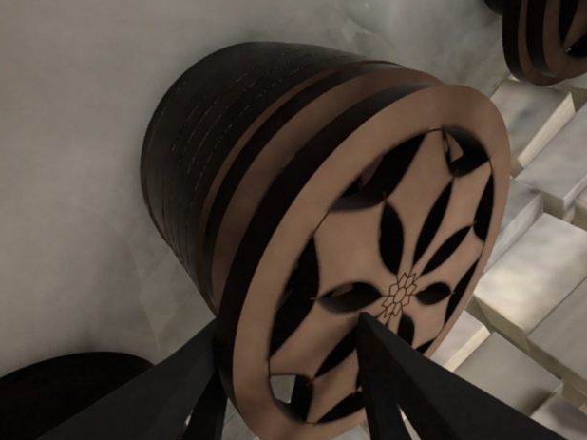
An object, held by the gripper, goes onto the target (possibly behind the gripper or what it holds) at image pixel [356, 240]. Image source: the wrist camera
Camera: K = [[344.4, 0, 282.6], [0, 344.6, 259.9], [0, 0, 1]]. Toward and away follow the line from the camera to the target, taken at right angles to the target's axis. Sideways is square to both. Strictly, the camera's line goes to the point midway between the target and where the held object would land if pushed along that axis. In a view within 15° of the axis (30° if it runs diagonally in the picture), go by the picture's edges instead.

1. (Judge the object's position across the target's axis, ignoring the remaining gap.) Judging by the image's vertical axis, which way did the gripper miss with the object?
Down
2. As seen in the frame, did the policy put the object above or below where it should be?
Below
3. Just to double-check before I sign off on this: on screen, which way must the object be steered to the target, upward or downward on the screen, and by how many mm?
Upward, 7.6 mm
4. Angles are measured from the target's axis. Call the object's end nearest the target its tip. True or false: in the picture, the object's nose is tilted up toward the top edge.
False
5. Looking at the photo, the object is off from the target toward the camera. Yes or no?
Yes
